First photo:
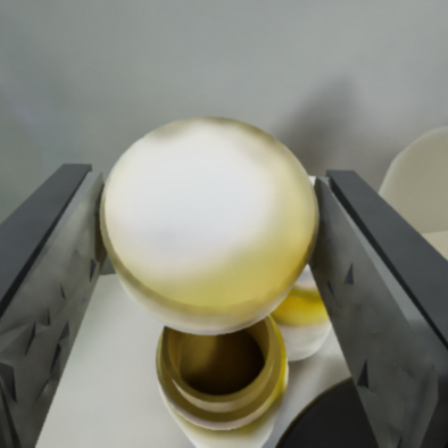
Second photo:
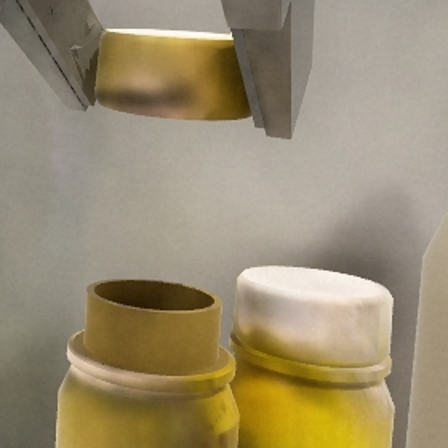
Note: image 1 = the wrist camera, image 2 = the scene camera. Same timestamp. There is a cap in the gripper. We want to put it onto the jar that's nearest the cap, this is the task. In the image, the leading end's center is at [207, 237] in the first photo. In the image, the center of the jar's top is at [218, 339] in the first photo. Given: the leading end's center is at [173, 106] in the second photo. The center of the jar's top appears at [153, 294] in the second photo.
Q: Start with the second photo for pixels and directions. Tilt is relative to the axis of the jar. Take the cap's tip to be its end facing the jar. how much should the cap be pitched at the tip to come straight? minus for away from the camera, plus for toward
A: +10°

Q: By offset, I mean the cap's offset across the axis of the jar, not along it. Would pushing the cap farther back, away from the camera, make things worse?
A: Yes

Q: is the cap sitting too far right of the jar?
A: yes

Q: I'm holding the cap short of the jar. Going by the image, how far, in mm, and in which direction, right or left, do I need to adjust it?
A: 1.7 mm, left

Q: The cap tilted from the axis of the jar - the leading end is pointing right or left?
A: Left

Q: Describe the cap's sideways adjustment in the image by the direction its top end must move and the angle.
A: Left, 2°
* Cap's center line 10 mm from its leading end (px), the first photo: [209, 212]
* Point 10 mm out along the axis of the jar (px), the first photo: [216, 324]
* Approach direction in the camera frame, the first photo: [0.06, 0.62, 0.78]
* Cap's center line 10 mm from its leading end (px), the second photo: [179, 56]
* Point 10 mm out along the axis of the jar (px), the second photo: [156, 244]
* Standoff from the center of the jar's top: 37.2 mm
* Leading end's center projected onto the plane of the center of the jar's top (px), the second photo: [162, 289]
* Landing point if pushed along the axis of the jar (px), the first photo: [217, 316]
